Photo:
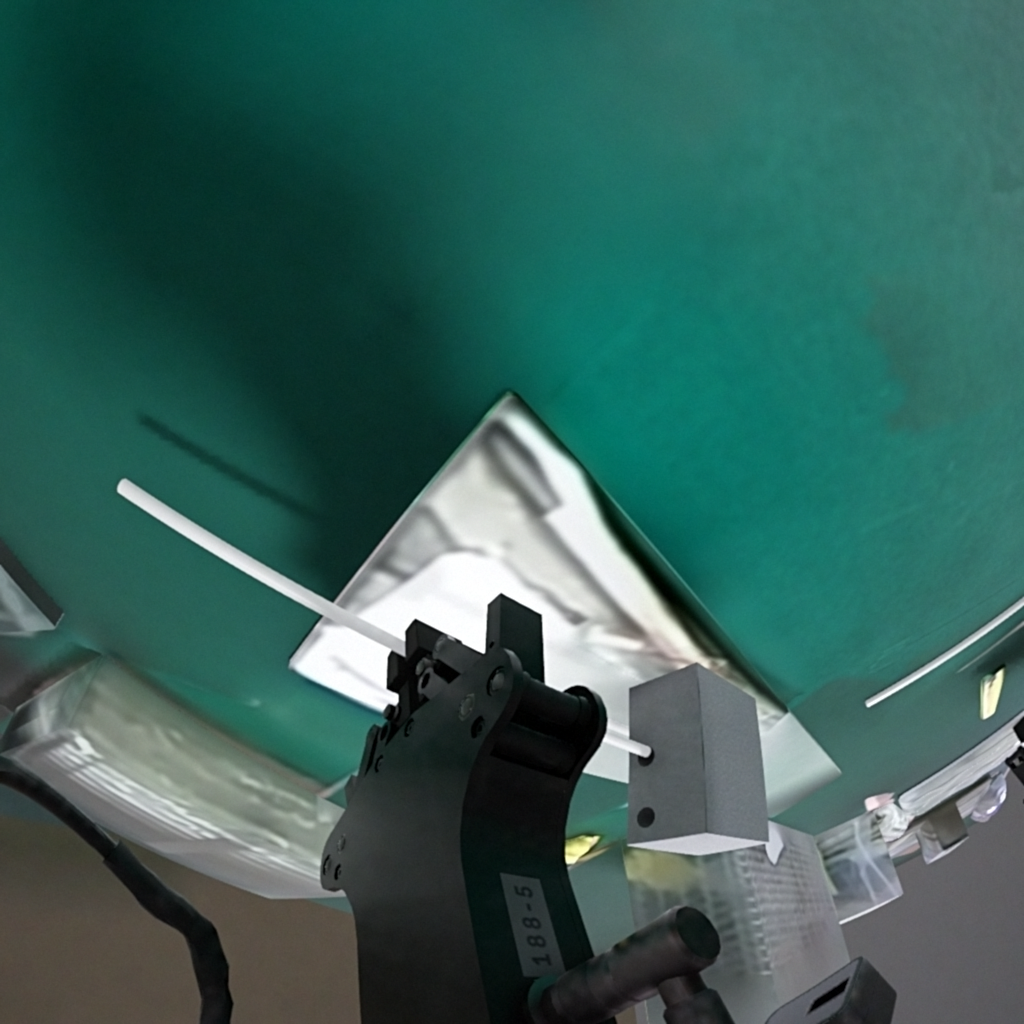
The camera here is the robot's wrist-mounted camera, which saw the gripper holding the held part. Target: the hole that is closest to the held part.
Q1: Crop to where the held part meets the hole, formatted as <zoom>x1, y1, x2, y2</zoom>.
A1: <zoom>600, 710, 700, 810</zoom>
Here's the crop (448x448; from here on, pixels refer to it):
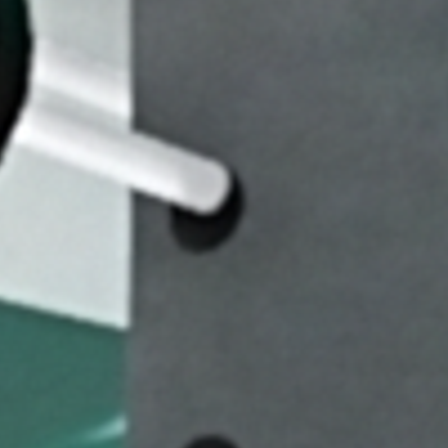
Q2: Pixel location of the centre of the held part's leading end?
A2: (212, 188)
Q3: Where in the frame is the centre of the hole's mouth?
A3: (206, 209)
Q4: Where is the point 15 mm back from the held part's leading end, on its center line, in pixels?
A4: (105, 148)
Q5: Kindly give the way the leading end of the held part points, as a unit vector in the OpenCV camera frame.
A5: [0.79, 0.50, 0.35]
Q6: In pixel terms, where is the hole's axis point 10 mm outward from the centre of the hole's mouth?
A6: (143, 186)
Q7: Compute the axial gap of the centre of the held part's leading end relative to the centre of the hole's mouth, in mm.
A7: 3.2 mm
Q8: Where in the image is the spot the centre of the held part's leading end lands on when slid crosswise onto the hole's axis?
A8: (186, 201)
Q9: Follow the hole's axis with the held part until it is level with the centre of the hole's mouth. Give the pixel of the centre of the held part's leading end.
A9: (232, 195)
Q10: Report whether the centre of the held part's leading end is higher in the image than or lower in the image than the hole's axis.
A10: Higher
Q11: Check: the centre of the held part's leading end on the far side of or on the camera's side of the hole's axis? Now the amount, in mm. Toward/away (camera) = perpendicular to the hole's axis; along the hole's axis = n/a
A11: Camera's side, 2.4 mm
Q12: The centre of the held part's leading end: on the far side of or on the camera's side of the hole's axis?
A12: Camera's side
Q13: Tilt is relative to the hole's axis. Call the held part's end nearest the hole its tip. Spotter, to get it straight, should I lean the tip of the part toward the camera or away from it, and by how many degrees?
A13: Away from the camera, 5°
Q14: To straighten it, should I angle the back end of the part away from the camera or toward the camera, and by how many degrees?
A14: Toward the camera, 5 degrees
